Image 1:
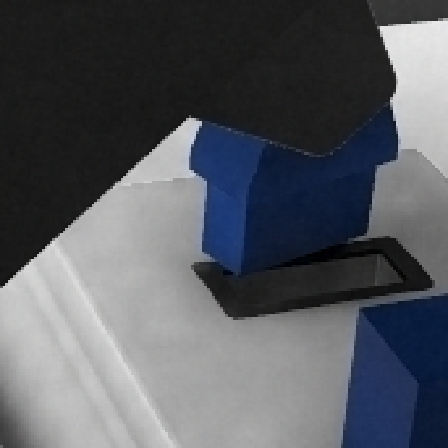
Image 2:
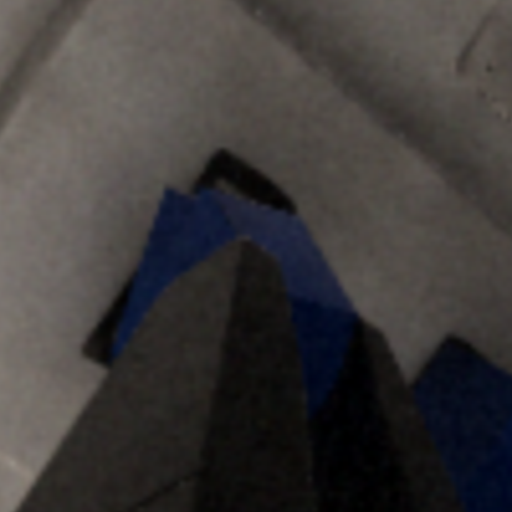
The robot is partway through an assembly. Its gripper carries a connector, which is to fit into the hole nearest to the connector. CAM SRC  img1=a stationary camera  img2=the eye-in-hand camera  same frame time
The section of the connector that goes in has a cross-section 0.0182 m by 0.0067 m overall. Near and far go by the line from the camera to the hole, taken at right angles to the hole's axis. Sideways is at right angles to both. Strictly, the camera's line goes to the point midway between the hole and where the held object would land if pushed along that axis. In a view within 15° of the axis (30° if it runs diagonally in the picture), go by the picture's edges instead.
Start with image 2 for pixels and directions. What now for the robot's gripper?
Twist the connector 17.5° clockwise, as seen from its tail end. Shift the connector 0.0020 m up in the image and 0.0036 m away from the camera. Then slide it straight in.
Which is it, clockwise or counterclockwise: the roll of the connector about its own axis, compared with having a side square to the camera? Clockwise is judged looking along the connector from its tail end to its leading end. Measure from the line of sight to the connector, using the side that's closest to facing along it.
Counterclockwise
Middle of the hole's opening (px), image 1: (315, 275)
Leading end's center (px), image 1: (285, 241)
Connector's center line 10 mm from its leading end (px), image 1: (294, 159)
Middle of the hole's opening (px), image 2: (193, 276)
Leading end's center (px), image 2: (166, 284)
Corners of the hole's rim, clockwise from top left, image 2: (221, 174), (274, 215), (165, 376), (109, 339)
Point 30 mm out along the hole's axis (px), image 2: (347, 364)
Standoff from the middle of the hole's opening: 0.0027 m
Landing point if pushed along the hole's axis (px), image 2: (155, 278)
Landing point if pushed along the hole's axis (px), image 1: (283, 262)
